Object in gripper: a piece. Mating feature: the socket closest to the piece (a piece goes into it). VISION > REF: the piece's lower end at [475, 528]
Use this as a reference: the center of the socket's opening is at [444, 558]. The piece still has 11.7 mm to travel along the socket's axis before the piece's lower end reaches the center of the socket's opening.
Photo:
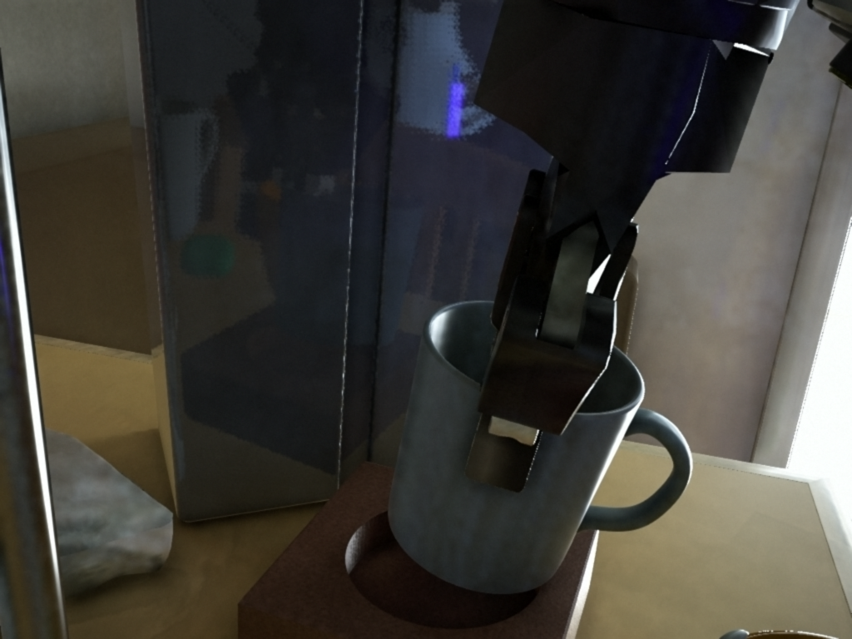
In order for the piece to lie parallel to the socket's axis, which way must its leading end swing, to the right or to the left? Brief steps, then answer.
Leading end at [475, 528]
20 mm back along its center line: [487, 491]
If it were straight, that would be at [479, 488]
The difference has a component of 8.1 px to the right
At about 2.37 px/mm, that's 8.1 / 2.37 = 3.4 mm
Its top leans asin(3.4 / 20) = 10° that way, so its leading end points to the left
Answer: Right
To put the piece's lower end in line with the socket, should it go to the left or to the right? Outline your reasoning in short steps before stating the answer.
Leading end at [475, 528], socket at [444, 558]
Gap along the axis ≈ 11.7 mm
Pushed straight in, it lands at [472, 550]
Its miss has a component of 26.9 px to the right
Scale that way ≈ 2.31 px/mm
Offset = 26.9 / 2.31 = 11.6 mm
Answer: Left
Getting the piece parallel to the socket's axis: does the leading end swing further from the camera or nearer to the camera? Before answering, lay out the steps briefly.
Leading end at [475, 528]
20 mm back along its center line: [487, 491]
If it were straight, that would be at [479, 488]
The difference has a component of 1.5 px nearer to the camera
At about 1.27 px/mm, that's 1.5 / 1.27 = 1.2 mm
Its top leans asin(1.2 / 20) = 3° that way, so its leading end points further from the camera
Answer: Nearer
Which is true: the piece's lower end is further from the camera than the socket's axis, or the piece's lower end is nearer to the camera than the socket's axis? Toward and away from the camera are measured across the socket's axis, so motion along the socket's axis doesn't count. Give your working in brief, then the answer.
Leading end at [475, 528], socket at [444, 558]
Gap along the axis ≈ 11.7 mm
Pushed straight in, it lands at [472, 550]
Its miss has a component of 11.4 px further from the camera
Scale that way ≈ 1.41 px/mm
Offset = 11.4 / 1.41 = 8.1 mm
Answer: Further
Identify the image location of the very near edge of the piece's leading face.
[469, 590]
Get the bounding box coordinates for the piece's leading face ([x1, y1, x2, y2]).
[387, 472, 561, 595]
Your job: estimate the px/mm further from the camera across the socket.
1.4
